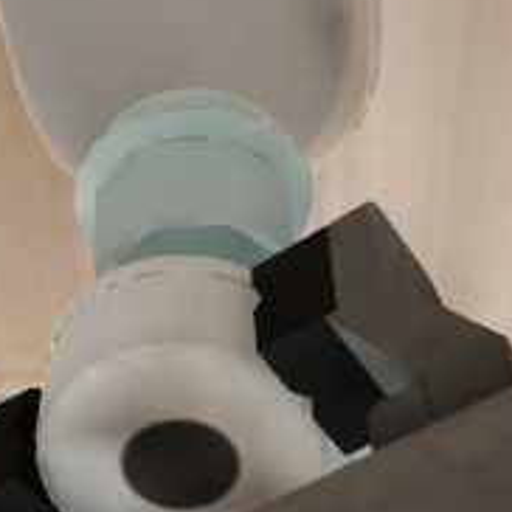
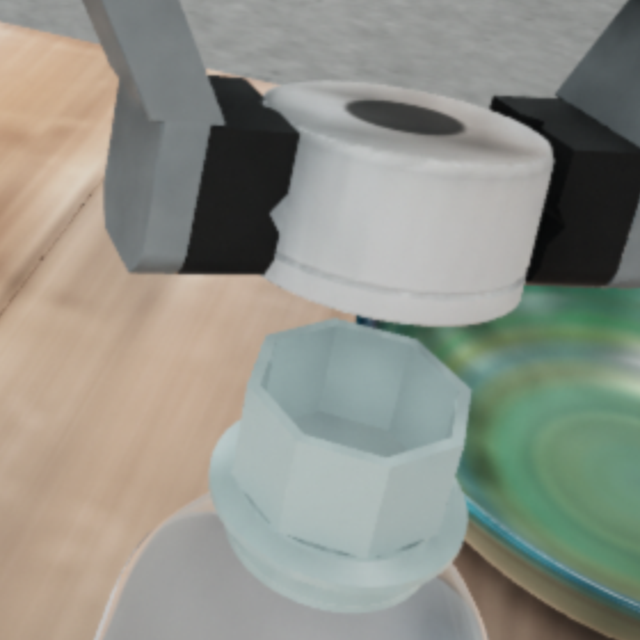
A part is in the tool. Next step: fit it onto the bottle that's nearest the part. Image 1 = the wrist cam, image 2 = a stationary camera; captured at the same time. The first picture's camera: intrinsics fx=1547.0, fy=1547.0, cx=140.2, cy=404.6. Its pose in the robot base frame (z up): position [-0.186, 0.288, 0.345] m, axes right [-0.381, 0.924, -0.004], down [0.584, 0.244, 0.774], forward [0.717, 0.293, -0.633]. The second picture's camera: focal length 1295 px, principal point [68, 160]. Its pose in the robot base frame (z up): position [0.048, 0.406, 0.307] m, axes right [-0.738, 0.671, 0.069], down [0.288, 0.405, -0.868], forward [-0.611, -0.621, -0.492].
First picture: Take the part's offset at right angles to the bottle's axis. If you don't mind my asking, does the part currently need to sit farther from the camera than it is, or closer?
farther
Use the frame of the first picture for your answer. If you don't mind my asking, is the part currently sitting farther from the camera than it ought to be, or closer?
closer
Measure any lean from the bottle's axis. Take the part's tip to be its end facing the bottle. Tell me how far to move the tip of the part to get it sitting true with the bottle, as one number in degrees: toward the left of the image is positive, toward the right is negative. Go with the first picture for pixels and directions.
2°
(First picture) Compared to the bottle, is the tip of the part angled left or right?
Right.
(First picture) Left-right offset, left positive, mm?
1.7 mm
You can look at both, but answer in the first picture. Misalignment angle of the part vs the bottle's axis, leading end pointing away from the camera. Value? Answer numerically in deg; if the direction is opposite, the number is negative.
+12
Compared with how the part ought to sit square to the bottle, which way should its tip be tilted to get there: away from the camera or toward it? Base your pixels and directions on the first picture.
Toward it
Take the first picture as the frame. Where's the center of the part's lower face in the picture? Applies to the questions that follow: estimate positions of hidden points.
[183, 366]
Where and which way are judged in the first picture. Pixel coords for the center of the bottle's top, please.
[196, 290]
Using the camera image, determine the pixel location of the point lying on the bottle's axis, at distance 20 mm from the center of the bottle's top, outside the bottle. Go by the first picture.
[200, 416]
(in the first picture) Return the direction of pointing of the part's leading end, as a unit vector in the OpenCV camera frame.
[0.04, -0.63, 0.78]
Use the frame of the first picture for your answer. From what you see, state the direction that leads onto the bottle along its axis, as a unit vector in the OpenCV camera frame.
[0.00, -0.77, 0.63]
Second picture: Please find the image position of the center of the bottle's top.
[360, 387]
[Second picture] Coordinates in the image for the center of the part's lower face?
[373, 265]
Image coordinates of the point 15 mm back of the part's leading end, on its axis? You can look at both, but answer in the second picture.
[400, 138]
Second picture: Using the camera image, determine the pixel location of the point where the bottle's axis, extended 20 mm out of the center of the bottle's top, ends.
[393, 242]
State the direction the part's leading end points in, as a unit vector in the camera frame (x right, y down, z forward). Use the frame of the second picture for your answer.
[-0.12, 0.95, 0.30]
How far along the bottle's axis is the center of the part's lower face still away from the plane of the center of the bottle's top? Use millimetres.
14.7 mm
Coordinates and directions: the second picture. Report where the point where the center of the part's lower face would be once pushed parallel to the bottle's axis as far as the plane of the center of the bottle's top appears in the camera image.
[350, 369]
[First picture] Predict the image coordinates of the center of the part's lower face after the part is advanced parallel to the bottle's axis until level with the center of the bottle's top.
[182, 275]
